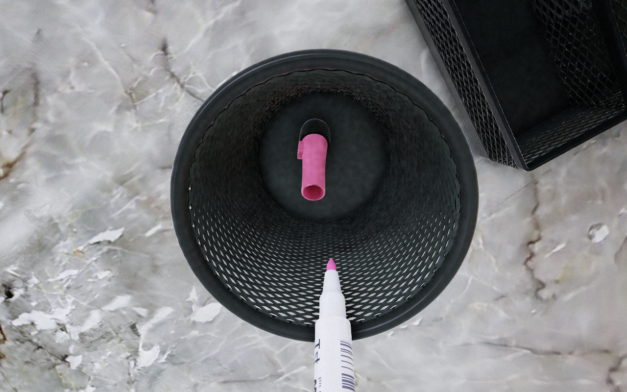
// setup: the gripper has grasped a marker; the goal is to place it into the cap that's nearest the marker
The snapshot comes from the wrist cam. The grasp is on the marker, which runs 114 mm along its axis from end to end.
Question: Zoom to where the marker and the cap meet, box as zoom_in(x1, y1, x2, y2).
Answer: zoom_in(220, 110, 410, 300)
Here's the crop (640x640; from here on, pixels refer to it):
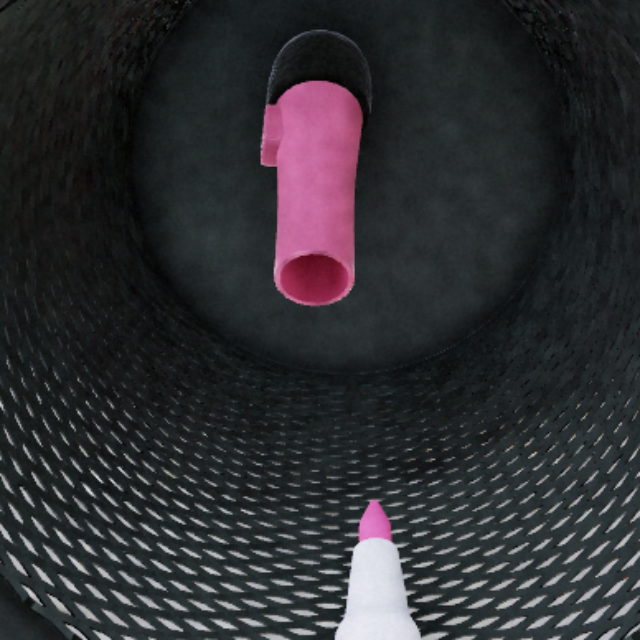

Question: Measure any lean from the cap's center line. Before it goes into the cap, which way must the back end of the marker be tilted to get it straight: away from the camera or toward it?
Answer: The back end must be tilted 5° away from the camera.

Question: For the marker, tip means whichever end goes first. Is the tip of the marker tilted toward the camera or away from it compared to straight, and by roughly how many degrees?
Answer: Away from the camera, 5°

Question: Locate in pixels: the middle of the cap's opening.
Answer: x=314, y=279

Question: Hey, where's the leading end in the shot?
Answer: x=374, y=501

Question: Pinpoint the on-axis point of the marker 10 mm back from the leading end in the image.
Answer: x=376, y=582

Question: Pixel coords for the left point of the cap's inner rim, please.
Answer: x=279, y=279

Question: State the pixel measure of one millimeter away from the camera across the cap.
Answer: 5.2

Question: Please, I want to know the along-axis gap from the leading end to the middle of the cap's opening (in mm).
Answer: 34

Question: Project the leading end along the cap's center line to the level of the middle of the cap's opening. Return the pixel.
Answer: x=367, y=278
